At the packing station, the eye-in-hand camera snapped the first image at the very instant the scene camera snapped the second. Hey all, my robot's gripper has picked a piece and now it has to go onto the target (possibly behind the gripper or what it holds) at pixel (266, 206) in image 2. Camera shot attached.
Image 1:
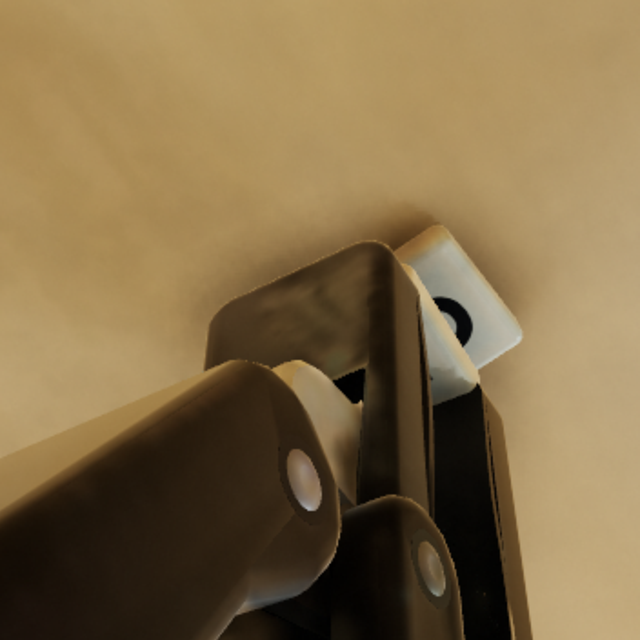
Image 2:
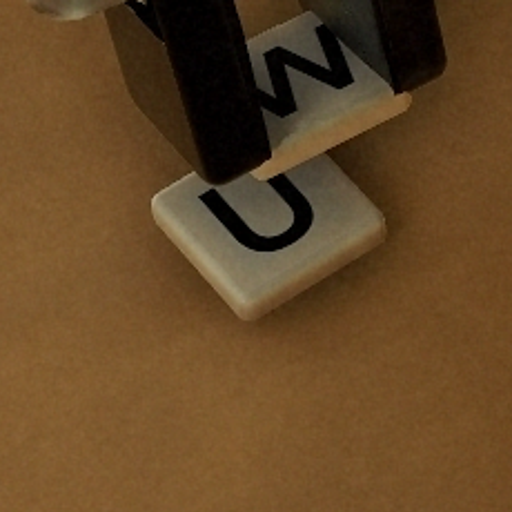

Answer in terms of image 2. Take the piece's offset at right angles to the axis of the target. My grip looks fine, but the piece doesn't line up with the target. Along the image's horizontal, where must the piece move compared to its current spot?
To the left of it.
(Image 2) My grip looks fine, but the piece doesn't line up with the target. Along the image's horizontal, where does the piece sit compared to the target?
To the right of it.
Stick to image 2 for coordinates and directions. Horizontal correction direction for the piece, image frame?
left
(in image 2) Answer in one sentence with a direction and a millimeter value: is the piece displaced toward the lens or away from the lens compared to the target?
It is displaced 7 mm away from the lens.
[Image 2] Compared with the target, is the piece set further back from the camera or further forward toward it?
Further back
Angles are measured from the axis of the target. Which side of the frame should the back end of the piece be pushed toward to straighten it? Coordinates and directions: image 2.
Right
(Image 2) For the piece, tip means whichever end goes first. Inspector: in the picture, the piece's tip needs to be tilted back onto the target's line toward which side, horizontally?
Left
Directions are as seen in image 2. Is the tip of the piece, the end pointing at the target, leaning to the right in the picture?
Yes
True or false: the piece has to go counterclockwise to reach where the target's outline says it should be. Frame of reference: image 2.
True.
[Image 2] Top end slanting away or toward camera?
away
